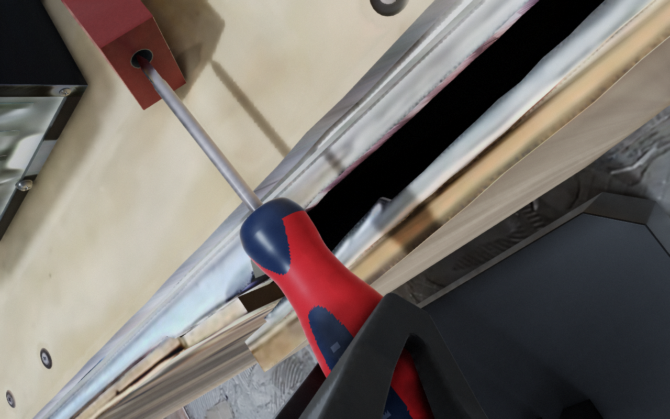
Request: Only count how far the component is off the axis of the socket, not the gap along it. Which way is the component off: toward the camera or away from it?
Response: Toward the camera, 3.6 mm.
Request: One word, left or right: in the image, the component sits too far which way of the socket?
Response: left
